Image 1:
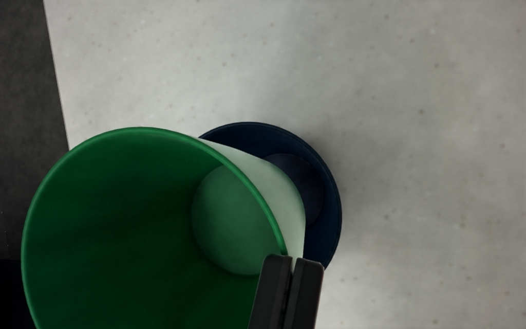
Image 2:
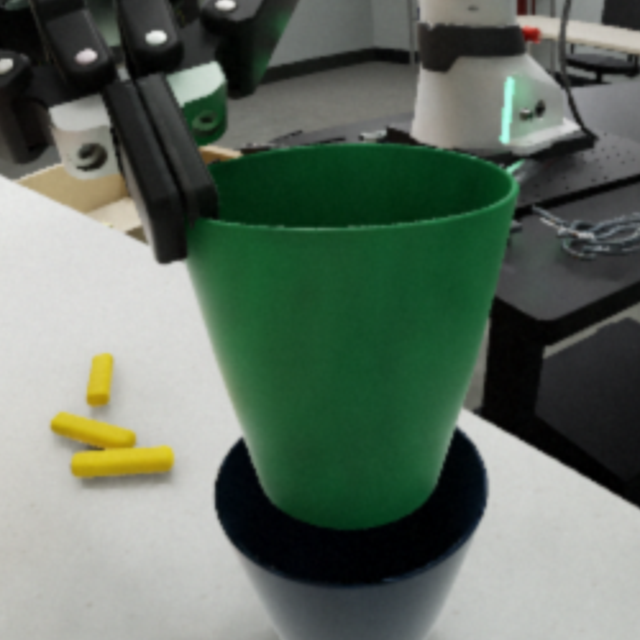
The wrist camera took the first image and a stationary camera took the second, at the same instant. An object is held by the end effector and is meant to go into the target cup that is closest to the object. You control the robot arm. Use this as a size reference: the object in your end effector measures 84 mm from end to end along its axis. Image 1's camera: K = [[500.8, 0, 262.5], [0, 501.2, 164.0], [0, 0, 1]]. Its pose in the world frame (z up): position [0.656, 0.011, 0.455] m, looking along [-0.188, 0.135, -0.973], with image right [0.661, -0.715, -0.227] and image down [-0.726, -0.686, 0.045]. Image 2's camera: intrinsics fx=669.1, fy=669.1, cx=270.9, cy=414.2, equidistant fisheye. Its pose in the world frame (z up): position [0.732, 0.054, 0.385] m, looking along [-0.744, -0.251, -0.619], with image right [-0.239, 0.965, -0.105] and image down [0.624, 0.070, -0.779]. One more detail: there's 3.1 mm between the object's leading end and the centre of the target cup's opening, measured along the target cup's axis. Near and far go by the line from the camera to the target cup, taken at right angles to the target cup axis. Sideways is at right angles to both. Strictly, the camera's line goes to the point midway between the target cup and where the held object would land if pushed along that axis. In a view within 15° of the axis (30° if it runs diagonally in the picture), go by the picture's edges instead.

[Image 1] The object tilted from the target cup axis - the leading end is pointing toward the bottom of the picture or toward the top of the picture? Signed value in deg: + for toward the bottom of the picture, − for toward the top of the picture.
-1

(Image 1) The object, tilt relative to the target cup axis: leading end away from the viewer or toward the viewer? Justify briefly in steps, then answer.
If it were straight, the object would be seen about 17° from end-on
It's seen about 22° from end-on
Its rear end leans 22 - 17 = 5° away from the viewer, so its leading end points toward the viewer
Answer: Toward

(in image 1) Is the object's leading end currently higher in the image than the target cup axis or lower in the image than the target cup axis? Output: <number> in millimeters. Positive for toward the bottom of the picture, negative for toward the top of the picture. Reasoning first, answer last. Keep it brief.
Leading end at (245, 217), target cup at (247, 214)
Gap along the axis ≈ 3.1 mm
Pushed straight in, it lands at (247, 216)
Its miss has a component of 1.6 px toward the bottom of the picture
Scale that way ≈ 2.36 px/mm
Offset = 1.6 / 2.36 = 0.7 mm
Answer: 0.7
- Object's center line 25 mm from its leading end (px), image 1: (224, 231)
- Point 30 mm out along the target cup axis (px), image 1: (226, 226)
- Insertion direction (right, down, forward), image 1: [0.23, -0.05, 0.97]
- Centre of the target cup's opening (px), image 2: (350, 476)
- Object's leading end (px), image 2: (348, 467)
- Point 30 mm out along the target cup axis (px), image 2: (347, 393)
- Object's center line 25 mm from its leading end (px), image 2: (347, 393)
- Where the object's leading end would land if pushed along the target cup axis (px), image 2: (349, 475)

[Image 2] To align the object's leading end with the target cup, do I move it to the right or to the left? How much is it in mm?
0.5 mm right

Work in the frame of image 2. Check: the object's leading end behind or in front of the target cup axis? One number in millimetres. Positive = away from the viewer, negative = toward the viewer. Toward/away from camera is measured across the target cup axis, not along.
0.4

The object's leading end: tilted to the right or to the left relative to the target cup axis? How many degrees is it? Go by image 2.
1 degree left
